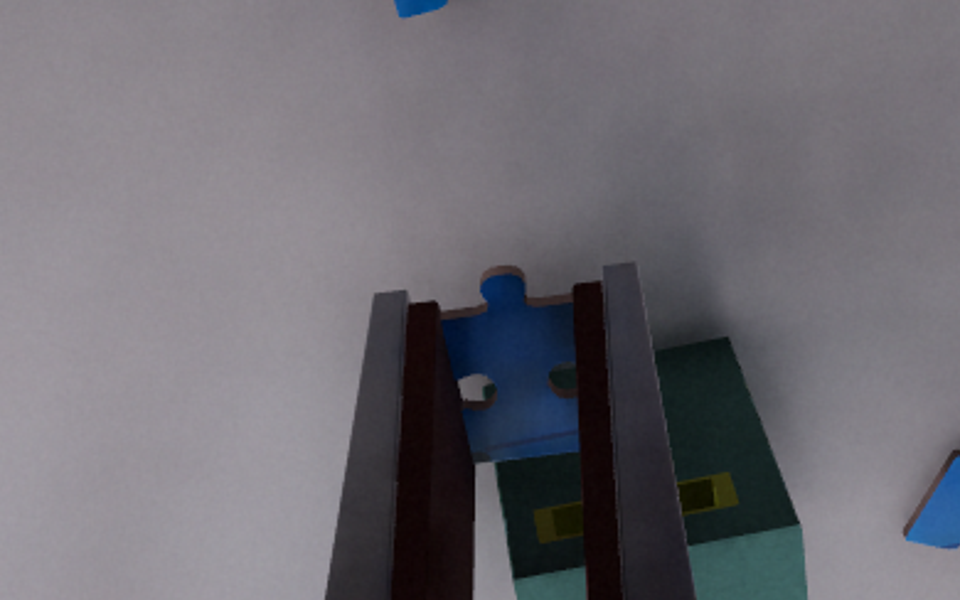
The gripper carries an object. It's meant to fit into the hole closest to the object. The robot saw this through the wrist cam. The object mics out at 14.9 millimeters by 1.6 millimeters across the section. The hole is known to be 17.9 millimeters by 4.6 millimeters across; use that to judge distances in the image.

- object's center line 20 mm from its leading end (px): (507, 308)
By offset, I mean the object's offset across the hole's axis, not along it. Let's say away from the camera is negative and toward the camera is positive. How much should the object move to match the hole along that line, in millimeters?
+2.6 mm
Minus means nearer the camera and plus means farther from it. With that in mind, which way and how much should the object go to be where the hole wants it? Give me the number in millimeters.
-2.6 mm
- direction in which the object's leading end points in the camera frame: [0.18, 0.73, 0.66]
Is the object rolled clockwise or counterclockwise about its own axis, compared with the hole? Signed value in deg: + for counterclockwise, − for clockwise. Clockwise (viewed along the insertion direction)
-6
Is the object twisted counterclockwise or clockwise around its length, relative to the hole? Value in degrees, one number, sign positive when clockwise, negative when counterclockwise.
+6
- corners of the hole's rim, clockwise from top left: (551, 509), (711, 478), (720, 505), (556, 537)
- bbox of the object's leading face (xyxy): [468, 438, 605, 465]
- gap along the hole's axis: 8.0 mm
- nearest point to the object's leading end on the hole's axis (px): (625, 451)
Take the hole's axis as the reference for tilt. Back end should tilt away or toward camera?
away
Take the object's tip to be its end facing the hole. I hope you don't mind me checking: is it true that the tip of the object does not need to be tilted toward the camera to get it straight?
No
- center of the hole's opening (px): (634, 507)
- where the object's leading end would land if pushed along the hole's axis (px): (547, 507)
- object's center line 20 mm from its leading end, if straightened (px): (505, 300)
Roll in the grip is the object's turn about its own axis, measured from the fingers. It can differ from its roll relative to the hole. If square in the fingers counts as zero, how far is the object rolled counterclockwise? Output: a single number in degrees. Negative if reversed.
+2
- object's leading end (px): (536, 452)
